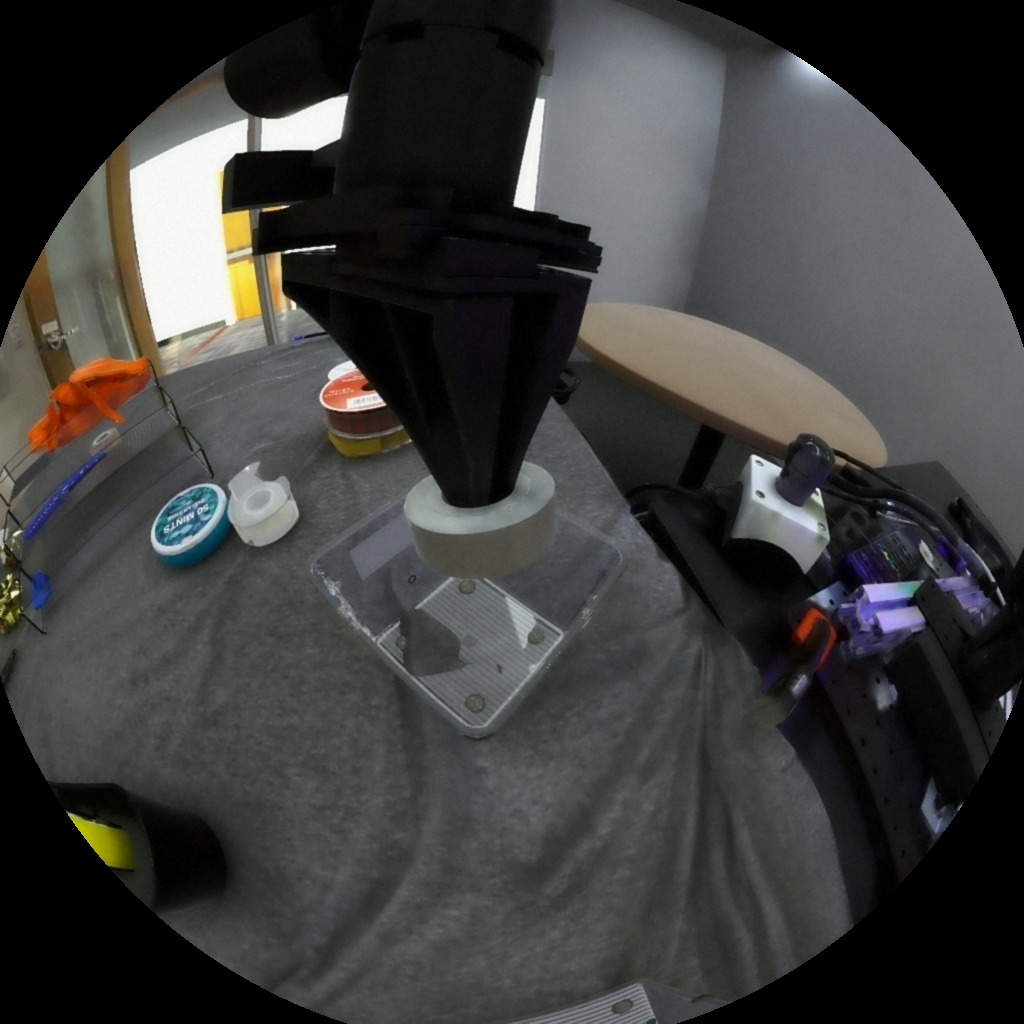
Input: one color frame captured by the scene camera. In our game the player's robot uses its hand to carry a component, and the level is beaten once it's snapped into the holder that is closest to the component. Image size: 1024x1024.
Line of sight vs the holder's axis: 38 degrees
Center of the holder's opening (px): [467, 561]
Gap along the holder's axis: 10.8 mm
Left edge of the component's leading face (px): [417, 541]
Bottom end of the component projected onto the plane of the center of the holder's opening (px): [485, 550]
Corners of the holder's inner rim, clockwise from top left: [303, 564], [462, 457], [628, 551], [480, 738]
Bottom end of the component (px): [485, 532]

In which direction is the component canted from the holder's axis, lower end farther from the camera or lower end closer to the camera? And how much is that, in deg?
14 degrees closer

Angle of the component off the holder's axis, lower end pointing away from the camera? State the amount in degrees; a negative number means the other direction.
-14
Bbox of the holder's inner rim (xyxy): [303, 457, 628, 738]
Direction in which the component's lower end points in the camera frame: [0.11, 0.85, 0.52]

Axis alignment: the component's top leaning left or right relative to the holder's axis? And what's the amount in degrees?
9 degrees left

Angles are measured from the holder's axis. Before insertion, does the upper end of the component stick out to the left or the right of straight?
left
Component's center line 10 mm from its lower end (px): [481, 509]

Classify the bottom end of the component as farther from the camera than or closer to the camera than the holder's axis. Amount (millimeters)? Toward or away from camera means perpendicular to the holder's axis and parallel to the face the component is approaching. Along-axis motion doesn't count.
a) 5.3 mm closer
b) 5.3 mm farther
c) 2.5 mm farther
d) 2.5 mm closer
b

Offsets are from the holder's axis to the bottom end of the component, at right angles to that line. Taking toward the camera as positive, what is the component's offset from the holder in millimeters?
-5.3 mm
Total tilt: 17 degrees
